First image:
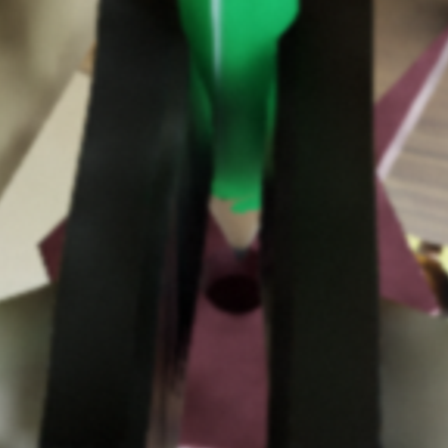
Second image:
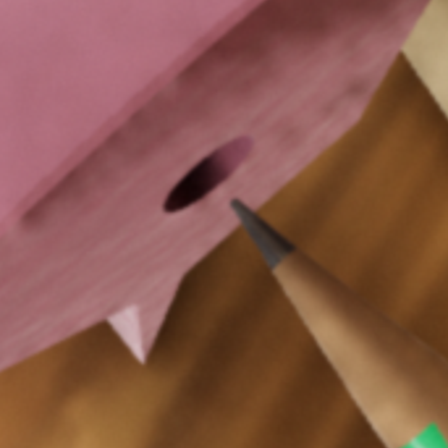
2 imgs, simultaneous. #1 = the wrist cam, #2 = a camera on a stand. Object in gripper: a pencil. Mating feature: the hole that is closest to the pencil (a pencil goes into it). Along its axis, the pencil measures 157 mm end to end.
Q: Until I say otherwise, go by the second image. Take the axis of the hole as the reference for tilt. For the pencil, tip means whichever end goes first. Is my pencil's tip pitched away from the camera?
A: No.
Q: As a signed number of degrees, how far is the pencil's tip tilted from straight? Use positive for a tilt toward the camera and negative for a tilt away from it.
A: +4°
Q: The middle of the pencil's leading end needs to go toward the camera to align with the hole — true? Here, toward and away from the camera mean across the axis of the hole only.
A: Yes
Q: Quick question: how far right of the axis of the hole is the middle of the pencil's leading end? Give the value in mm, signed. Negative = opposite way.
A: 0.1
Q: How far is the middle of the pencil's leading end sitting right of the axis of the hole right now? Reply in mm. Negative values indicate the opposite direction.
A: 0.1
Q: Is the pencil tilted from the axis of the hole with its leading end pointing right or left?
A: Left
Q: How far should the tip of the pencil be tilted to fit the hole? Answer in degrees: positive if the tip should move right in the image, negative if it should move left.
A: +2°
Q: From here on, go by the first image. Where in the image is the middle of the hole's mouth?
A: [236, 279]
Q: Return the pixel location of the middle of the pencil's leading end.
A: [240, 258]
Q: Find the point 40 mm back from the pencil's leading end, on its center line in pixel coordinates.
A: [235, 73]
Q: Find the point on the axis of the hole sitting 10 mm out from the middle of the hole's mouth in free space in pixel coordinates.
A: [237, 252]
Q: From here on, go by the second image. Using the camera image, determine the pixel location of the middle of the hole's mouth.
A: [209, 174]
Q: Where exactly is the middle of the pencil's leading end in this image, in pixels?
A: [231, 199]
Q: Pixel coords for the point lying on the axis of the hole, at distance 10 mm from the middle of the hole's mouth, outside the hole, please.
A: [296, 279]
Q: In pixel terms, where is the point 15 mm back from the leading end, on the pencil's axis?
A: [369, 350]
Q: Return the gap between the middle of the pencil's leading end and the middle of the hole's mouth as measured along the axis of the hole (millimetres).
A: 2.1 mm
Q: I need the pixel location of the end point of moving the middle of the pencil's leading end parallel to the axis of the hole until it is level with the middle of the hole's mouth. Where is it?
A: [214, 178]
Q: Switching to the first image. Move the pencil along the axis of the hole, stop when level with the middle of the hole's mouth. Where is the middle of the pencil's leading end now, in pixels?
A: [240, 263]
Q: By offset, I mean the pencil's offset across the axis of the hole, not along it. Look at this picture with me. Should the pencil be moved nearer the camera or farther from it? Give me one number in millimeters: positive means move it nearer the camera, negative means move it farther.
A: +1.8 mm
